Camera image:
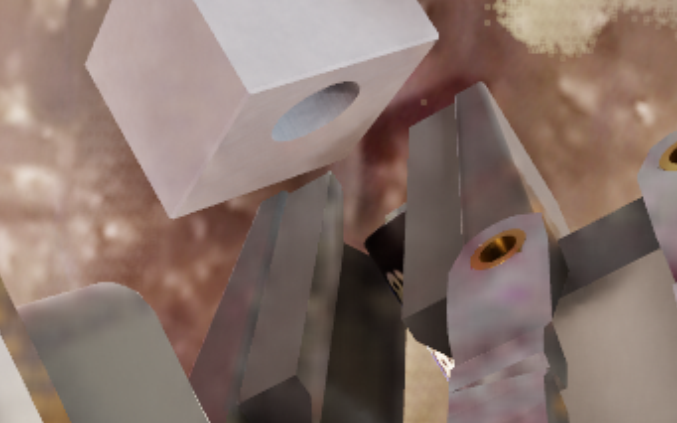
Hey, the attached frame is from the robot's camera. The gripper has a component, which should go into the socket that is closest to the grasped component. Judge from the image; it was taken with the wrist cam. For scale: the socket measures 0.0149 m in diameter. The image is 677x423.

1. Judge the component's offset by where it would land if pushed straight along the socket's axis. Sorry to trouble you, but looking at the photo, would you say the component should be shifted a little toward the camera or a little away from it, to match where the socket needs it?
toward
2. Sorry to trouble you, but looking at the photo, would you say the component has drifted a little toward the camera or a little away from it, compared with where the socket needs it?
away
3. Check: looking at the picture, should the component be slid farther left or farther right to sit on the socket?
Farther left
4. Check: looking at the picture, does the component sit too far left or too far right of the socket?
Too far right
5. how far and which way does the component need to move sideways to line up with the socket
2.8 mm left
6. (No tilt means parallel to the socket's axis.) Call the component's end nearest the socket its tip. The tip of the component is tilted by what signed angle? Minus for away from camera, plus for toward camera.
+7°
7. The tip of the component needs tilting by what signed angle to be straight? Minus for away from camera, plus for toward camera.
-7°
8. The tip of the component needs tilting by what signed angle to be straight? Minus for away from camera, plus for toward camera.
-7°
